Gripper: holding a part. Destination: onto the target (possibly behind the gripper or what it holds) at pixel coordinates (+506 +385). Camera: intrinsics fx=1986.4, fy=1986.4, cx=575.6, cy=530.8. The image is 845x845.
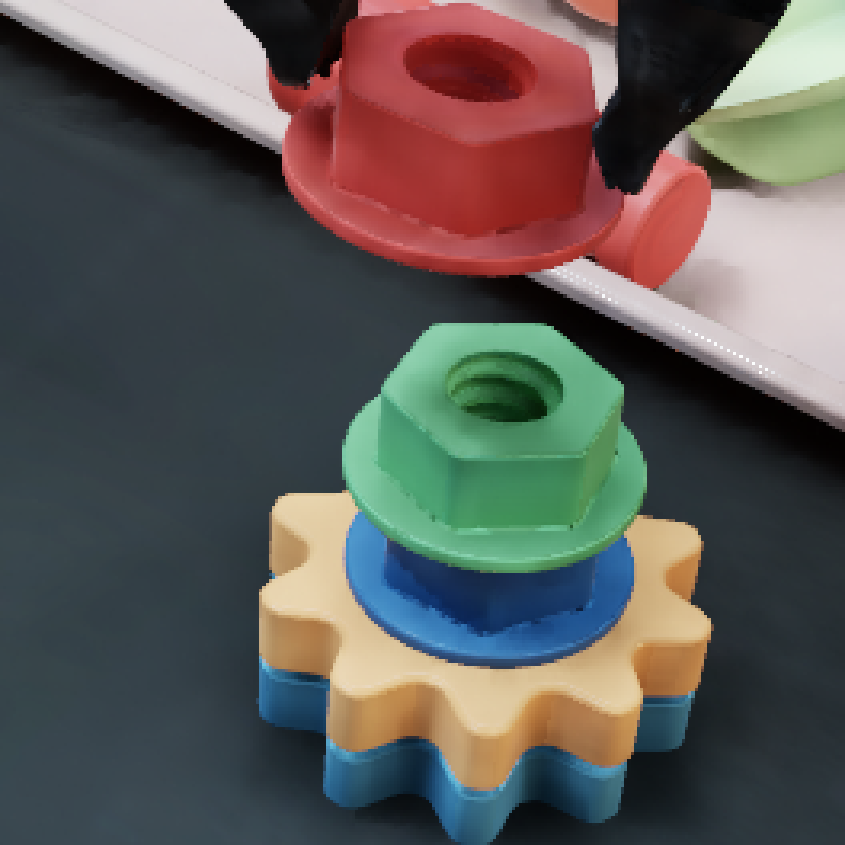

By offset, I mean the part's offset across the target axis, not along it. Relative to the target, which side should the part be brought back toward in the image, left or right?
Right
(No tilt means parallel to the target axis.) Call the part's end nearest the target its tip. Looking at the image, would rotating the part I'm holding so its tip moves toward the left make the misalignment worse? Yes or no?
Yes
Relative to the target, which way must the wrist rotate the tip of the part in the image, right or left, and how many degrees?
Right, 3 degrees
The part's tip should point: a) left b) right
b
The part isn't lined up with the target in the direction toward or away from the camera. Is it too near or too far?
Too near
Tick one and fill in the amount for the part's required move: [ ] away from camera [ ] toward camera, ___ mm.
Away from camera, 1.5 mm
